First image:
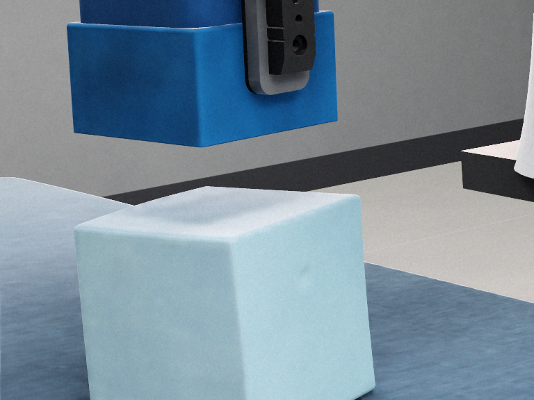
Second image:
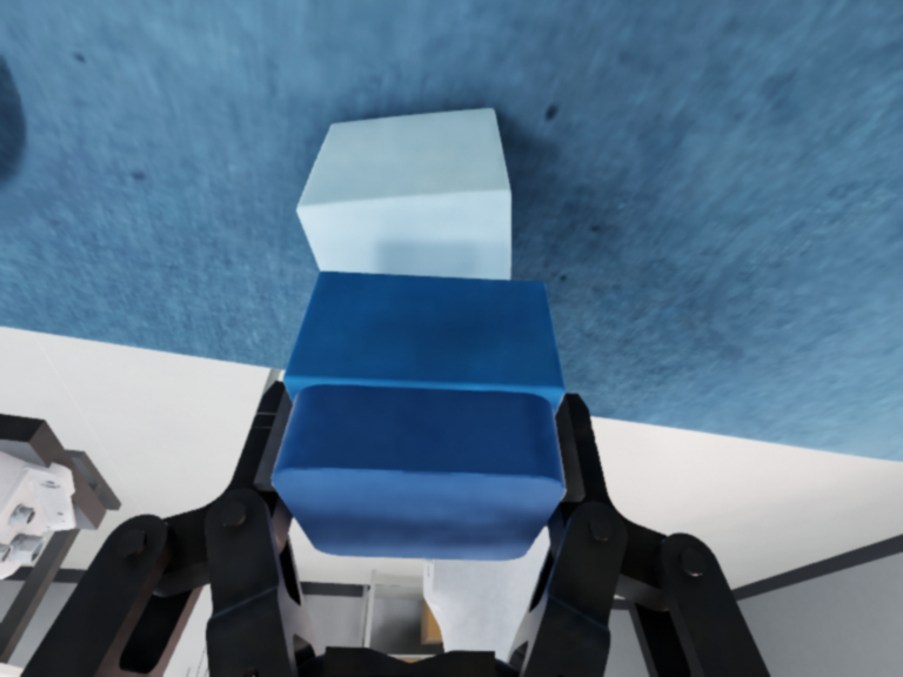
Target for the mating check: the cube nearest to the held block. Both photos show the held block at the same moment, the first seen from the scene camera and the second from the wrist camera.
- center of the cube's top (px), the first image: (216, 207)
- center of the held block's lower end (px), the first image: (205, 126)
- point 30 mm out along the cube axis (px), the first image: (208, 116)
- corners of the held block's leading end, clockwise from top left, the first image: (71, 132), (209, 108), (340, 120), (201, 148)
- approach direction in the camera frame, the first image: [0.08, 0.98, 0.18]
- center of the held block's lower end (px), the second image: (431, 348)
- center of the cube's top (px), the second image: (419, 288)
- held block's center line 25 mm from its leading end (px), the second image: (427, 415)
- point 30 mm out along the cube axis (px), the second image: (415, 351)
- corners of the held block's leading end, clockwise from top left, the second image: (317, 269), (546, 281), (511, 404), (347, 397)
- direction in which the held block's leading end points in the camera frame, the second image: [0.02, -0.75, 0.66]
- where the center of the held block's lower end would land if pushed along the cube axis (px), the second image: (432, 295)
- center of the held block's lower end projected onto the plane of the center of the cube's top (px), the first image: (212, 204)

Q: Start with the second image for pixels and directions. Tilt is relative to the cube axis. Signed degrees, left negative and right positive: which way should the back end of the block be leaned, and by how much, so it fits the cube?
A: +1.6°

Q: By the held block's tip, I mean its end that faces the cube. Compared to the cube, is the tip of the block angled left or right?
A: Right.

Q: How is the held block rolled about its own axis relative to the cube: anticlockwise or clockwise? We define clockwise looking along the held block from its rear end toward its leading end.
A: clockwise

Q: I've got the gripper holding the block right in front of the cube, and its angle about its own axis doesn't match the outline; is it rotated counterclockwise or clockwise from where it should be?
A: It's rotated 7.8° clockwise from where it should be.

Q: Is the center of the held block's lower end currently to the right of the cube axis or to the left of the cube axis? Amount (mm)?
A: 4.8 mm right

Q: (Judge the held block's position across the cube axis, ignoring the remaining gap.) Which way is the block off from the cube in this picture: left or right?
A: right

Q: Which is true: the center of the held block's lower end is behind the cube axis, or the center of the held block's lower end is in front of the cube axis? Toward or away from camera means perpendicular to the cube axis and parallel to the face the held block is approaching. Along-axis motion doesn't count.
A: behind

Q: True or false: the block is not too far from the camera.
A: False

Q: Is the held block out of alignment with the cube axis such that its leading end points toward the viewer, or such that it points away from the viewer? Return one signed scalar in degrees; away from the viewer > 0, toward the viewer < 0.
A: -1.5
